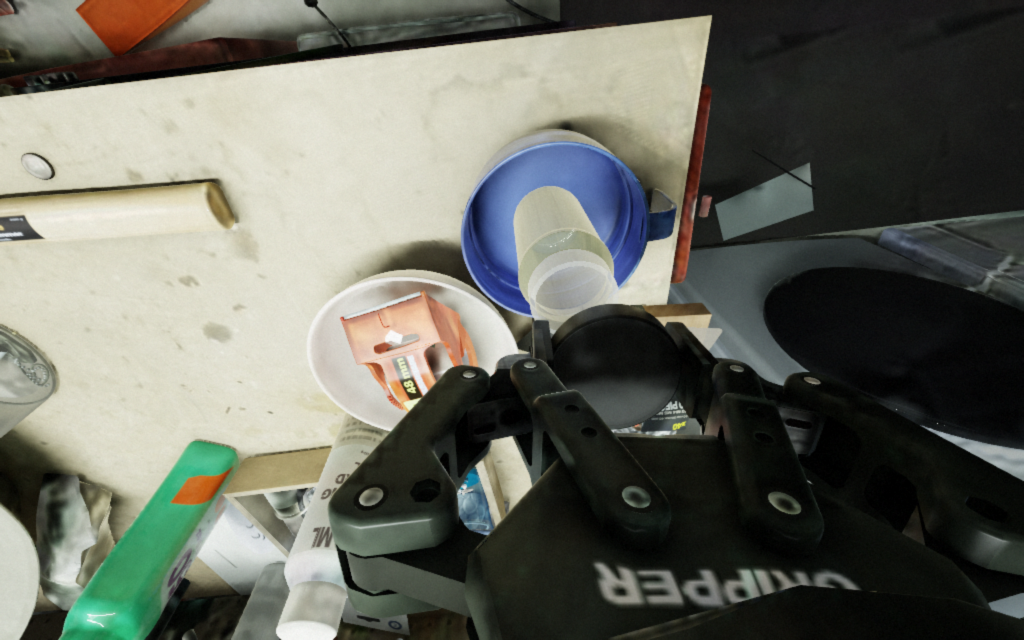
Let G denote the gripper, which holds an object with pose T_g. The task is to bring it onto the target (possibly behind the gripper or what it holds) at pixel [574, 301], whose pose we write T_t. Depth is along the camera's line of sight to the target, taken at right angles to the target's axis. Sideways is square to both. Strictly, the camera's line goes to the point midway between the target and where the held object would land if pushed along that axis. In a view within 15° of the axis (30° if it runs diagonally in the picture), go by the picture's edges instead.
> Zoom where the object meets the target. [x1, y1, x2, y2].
[470, 190, 710, 430]
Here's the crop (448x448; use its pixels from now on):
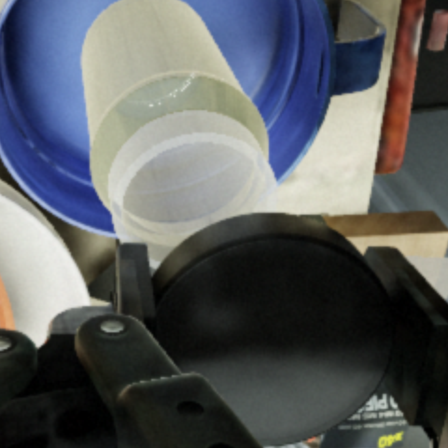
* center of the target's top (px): [194, 207]
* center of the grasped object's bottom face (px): [258, 320]
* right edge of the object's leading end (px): [376, 284]
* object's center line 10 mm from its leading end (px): [267, 346]
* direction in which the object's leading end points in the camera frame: [0.05, -0.41, 0.91]
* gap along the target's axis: 33.2 mm
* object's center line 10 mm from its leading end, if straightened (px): [270, 353]
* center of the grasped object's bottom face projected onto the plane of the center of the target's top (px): [225, 233]
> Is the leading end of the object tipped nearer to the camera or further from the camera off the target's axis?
further
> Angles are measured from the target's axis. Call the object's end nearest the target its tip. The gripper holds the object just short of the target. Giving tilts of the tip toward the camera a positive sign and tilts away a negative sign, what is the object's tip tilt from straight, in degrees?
-11°
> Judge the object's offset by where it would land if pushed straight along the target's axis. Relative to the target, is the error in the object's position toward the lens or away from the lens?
Away from the lens
